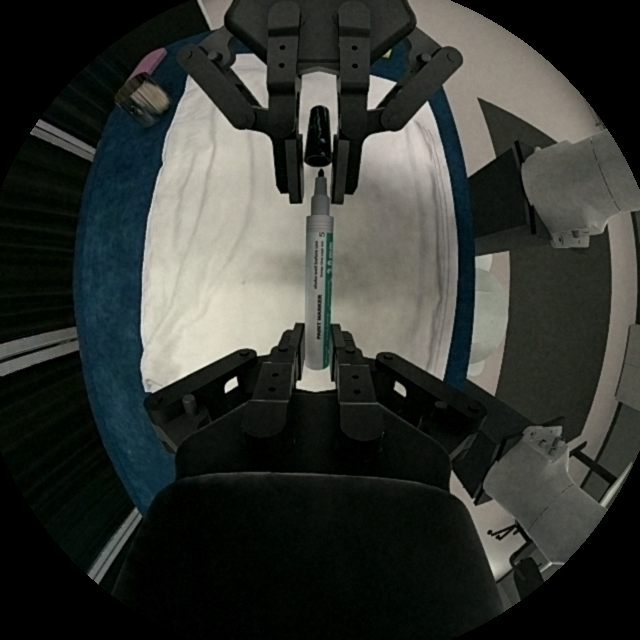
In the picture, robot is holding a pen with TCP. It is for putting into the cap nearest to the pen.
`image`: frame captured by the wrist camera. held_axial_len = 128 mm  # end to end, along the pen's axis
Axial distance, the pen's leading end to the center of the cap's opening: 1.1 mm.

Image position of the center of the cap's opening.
[317, 161]
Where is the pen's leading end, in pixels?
[321, 168]
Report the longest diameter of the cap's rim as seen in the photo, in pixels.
20
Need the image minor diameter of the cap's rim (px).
9
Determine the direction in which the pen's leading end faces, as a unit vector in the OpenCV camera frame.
[0.02, -0.96, -0.28]
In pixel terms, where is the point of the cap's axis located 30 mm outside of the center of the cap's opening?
[316, 206]
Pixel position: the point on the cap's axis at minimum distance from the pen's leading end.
[317, 162]
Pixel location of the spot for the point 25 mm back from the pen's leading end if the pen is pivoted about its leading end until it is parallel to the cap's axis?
[320, 204]
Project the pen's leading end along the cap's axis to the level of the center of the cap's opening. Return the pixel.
[321, 167]
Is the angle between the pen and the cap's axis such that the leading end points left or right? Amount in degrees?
0°
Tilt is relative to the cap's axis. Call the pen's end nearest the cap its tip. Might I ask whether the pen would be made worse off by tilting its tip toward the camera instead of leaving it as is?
Yes
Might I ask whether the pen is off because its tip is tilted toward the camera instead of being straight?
Yes
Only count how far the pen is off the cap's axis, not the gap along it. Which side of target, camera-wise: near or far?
Far.
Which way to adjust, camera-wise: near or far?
Near.
